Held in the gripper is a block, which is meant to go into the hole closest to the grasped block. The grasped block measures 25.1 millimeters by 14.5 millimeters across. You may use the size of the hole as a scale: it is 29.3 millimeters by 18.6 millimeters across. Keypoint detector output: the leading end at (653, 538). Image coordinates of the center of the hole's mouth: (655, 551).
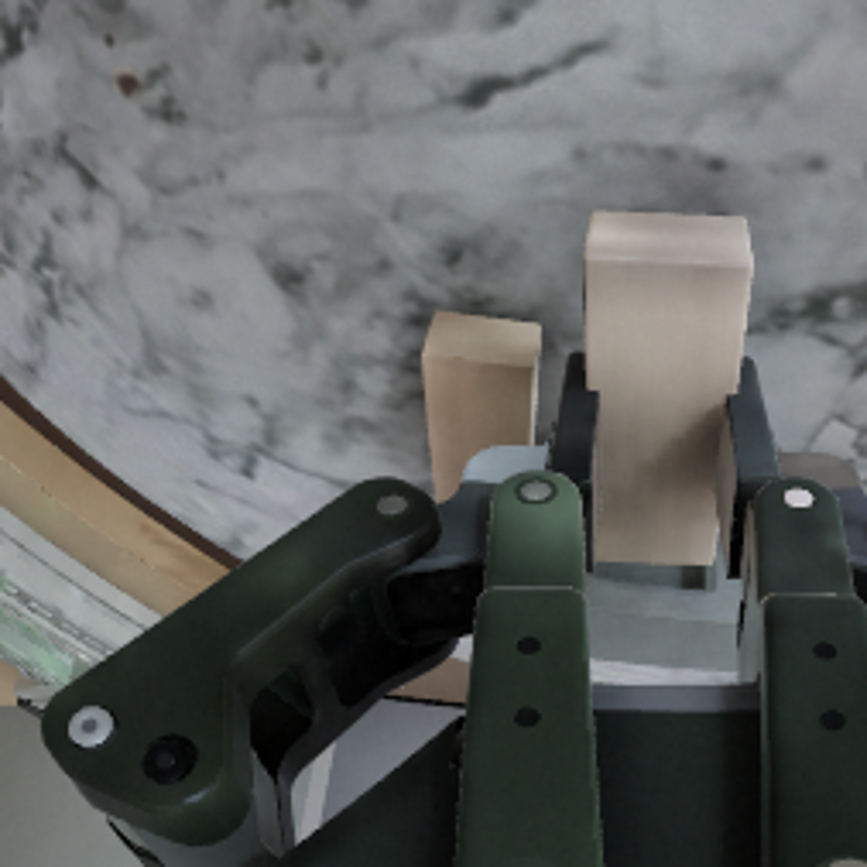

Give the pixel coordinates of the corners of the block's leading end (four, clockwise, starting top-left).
(597, 510), (711, 514), (713, 567), (592, 562)

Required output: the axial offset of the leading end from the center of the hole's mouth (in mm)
16

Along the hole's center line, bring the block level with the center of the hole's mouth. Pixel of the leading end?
(642, 573)

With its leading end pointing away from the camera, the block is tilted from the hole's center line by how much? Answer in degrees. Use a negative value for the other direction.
-3

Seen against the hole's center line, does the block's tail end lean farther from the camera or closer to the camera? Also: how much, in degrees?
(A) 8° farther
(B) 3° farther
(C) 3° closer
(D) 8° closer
B

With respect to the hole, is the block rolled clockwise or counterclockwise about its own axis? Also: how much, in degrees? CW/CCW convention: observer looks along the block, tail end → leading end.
1° counterclockwise

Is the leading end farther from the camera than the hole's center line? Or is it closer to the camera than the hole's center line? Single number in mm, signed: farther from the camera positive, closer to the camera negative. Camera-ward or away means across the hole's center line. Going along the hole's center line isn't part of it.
-7

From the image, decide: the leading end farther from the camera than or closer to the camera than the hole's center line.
Closer

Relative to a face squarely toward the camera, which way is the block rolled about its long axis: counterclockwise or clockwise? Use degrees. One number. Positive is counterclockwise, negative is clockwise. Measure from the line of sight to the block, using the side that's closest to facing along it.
+1

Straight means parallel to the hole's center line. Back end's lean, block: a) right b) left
b

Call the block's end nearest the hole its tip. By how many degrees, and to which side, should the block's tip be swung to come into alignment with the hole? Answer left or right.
9 degrees, left
